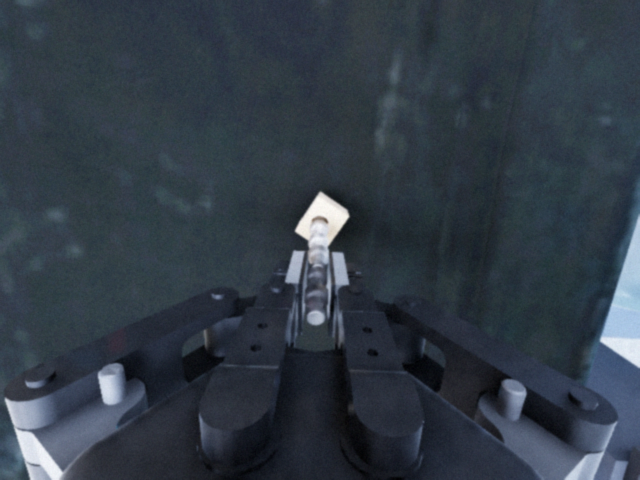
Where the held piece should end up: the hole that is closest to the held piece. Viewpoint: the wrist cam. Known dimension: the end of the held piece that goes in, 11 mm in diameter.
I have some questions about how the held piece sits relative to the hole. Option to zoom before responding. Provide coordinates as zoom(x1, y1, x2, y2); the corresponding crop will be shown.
zoom(270, 170, 370, 270)
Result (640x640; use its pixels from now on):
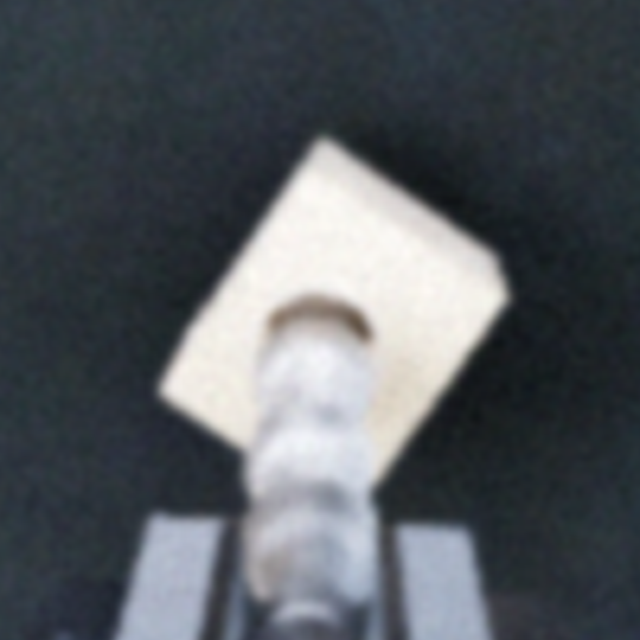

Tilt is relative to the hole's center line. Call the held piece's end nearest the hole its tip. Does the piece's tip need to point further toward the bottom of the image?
Yes

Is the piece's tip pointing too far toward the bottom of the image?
No

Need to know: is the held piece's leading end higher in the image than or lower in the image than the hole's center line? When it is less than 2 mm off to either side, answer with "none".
none

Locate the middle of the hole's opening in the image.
(316, 355)

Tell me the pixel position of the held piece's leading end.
(314, 370)

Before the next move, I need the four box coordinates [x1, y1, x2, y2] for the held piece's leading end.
[255, 317, 373, 422]

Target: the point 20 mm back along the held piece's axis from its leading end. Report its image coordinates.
(310, 476)

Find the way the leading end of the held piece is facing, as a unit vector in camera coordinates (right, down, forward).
[0.02, -0.48, 0.88]

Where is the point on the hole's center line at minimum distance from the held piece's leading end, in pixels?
(314, 365)

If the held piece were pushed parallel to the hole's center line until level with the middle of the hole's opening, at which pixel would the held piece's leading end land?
(316, 361)
